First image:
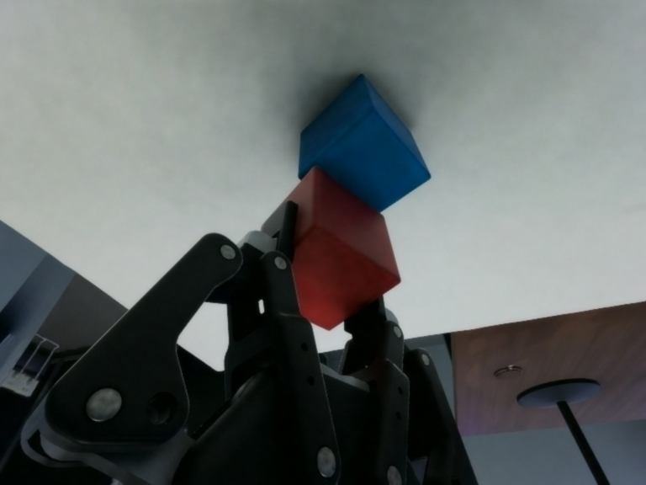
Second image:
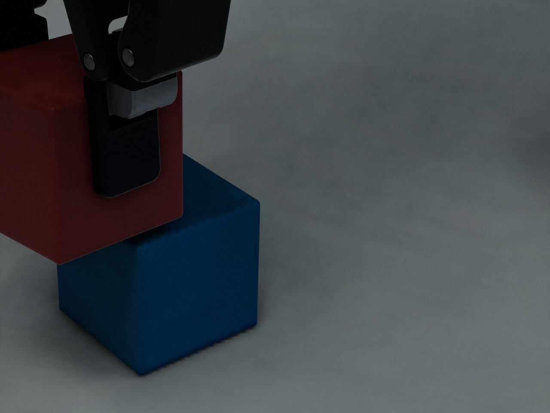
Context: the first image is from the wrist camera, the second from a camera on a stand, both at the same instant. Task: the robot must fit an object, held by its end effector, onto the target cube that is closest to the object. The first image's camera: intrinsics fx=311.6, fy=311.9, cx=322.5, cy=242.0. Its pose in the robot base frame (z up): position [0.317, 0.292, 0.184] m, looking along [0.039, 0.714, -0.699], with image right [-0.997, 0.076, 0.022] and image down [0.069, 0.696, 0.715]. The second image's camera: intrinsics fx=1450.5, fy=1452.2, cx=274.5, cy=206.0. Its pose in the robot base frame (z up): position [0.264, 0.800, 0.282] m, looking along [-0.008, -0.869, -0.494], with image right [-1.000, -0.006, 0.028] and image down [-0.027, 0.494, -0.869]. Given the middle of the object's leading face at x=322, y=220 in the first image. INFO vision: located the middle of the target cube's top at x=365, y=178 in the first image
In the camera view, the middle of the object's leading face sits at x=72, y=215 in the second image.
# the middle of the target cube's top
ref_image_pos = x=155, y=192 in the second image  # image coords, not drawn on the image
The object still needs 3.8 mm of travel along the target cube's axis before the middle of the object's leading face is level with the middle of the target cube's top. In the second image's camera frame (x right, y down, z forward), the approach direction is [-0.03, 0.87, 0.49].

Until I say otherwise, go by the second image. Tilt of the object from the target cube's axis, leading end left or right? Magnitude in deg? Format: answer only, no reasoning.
0°
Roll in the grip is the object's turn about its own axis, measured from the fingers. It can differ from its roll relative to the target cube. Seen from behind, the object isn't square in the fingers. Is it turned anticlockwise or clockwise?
anticlockwise
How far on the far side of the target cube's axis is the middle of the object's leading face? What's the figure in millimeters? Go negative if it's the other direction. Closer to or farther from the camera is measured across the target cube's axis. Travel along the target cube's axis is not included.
-20.2
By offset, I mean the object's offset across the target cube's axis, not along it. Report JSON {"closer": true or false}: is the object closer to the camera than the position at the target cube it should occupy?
{"closer": true}
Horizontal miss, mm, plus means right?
-26.6 mm
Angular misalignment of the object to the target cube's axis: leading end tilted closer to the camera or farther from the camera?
Closer
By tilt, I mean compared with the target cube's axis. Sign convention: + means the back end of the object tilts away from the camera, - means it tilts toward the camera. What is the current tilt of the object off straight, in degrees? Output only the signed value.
+5
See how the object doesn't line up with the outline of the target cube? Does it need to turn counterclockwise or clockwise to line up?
clockwise
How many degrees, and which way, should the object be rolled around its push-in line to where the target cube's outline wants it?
6° clockwise.
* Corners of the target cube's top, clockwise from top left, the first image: x=296, y=178, x=374, y=109, x=433, y=178, x=358, y=228
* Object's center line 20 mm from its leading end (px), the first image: x=322, y=244
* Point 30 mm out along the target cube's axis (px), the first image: x=373, y=217
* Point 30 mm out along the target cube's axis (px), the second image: x=154, y=110
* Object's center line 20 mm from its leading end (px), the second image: x=70, y=156
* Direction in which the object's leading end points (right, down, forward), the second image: [-0.02, 0.91, 0.42]
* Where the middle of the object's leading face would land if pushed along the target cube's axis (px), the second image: x=73, y=226
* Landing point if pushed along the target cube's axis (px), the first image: x=322, y=216
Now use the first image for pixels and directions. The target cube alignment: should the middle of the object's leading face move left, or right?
Right
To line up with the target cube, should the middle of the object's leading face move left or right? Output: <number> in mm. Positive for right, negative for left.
25.2
